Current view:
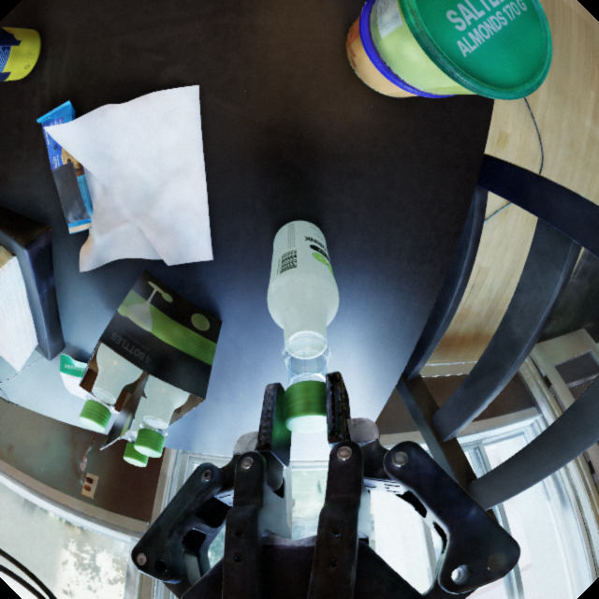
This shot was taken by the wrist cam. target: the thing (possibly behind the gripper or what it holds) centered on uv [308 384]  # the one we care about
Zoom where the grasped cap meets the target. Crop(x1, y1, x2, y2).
crop(250, 350, 350, 450)
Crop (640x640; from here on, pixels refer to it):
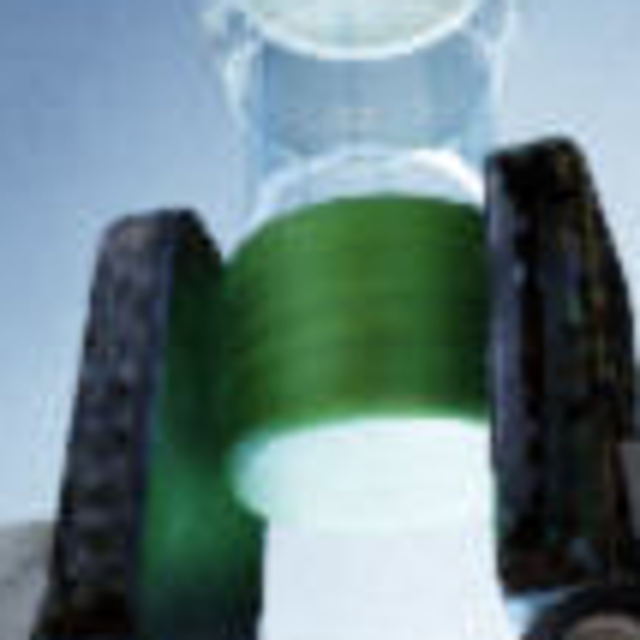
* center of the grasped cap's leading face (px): (382, 276)
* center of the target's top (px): (374, 220)
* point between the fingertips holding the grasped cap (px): (373, 251)
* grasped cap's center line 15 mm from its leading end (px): (388, 449)
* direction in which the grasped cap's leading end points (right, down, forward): [-0.01, -0.65, 0.76]
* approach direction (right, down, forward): [-0.03, -0.60, 0.80]
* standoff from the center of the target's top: 4 mm
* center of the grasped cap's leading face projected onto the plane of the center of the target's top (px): (379, 238)

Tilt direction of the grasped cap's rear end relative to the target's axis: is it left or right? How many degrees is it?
left, 1°

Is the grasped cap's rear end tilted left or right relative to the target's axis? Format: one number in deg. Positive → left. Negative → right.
1

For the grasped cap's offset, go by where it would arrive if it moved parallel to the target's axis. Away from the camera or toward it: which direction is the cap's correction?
Toward the camera.

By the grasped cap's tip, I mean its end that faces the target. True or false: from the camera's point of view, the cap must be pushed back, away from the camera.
False

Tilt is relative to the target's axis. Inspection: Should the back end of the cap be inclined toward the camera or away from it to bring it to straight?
The back end should be inclined 4° toward the camera.

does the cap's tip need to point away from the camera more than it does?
yes
